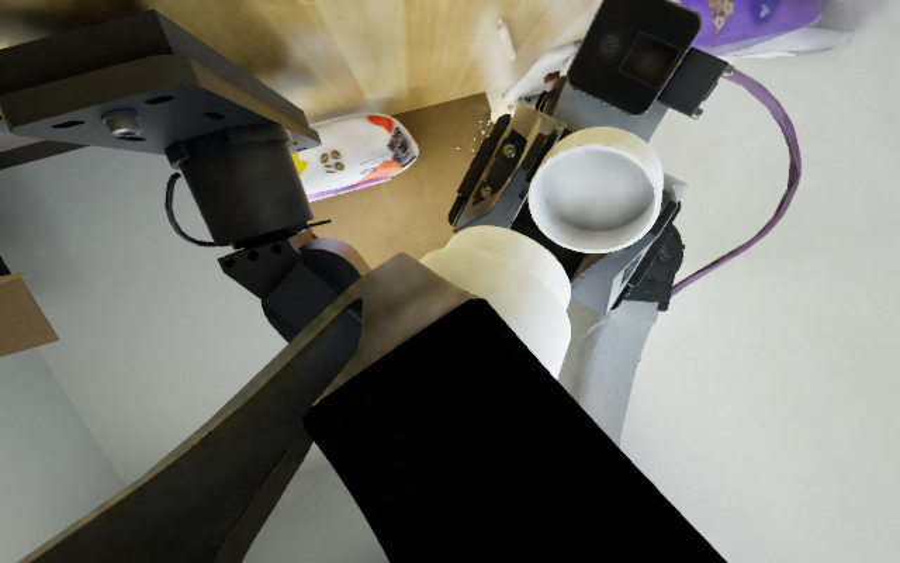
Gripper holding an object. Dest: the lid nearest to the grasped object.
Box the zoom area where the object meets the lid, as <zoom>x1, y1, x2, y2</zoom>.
<zoom>340, 60, 690, 410</zoom>
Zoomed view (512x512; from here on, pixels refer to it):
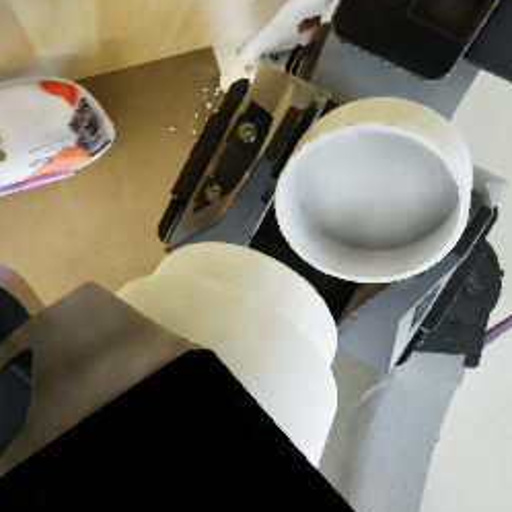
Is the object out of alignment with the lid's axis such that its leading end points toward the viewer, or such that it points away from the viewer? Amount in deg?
4° toward
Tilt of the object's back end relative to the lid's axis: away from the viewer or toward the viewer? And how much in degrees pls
4° away
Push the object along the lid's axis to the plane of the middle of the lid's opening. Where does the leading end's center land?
(299, 196)
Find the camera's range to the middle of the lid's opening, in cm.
10.6 cm
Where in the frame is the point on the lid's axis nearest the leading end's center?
(319, 345)
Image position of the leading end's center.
(238, 320)
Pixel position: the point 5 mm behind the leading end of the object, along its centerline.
(225, 344)
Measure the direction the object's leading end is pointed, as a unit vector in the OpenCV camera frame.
[0.45, -0.70, 0.55]
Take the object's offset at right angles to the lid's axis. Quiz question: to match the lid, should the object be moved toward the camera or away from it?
Toward it
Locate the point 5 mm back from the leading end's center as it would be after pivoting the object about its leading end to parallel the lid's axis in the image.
(227, 343)
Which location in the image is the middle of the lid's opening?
(363, 211)
